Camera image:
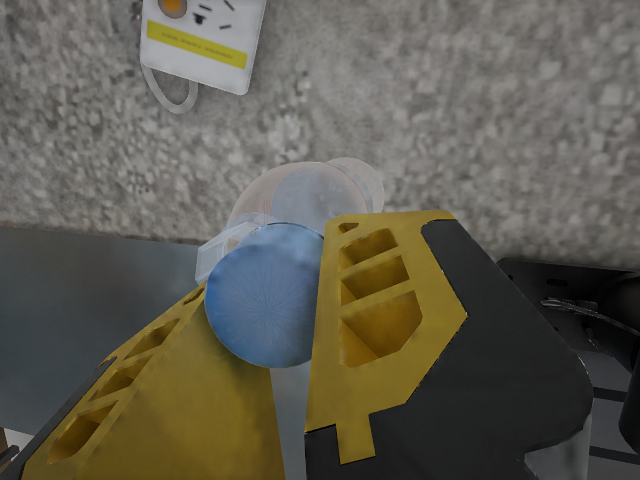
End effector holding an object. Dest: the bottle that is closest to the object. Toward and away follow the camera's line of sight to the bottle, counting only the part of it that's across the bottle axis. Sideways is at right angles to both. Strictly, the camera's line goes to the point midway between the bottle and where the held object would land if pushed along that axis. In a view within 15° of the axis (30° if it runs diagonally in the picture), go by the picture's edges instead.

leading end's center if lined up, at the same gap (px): (227, 280)
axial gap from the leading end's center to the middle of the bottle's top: 4.1 mm

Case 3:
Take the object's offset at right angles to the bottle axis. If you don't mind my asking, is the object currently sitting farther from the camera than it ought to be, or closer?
closer

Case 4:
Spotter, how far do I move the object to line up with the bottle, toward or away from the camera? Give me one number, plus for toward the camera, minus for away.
-15.3 mm
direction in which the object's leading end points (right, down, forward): [0.16, -0.29, 0.94]
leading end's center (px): (288, 278)
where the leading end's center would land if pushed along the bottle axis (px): (292, 273)
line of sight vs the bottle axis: 34 deg

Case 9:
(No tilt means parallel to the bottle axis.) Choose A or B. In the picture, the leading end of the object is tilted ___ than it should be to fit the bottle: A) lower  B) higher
B

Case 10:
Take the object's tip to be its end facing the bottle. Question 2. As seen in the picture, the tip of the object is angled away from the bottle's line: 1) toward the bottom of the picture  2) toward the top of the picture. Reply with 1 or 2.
2
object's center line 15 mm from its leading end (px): (272, 304)
